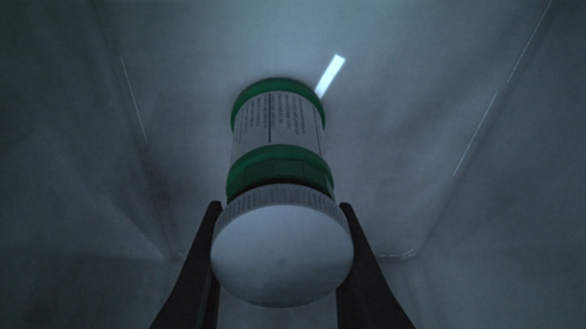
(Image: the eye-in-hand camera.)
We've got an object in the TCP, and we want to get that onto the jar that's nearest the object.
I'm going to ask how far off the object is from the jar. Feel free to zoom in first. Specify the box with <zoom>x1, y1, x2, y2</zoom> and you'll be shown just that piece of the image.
<zoom>150, 89, 390, 329</zoom>
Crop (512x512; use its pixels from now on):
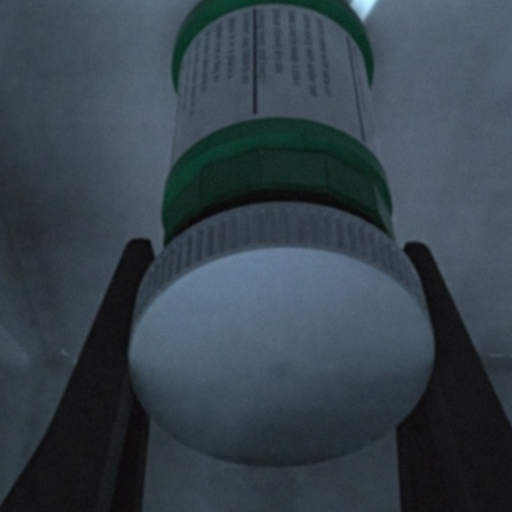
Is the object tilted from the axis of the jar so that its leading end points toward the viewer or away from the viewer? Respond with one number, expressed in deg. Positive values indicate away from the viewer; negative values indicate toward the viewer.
13
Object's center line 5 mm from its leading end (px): [282, 346]
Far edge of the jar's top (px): [281, 329]
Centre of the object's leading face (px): [281, 321]
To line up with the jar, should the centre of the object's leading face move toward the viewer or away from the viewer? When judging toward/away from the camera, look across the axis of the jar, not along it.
Toward
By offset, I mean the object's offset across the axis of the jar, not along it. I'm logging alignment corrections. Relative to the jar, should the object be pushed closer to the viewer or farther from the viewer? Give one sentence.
It should be pushed closer to the viewer.
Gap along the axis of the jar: 0.0093 m
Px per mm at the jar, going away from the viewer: 4.2
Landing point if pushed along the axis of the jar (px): [279, 269]
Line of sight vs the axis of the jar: 52°
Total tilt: 13°
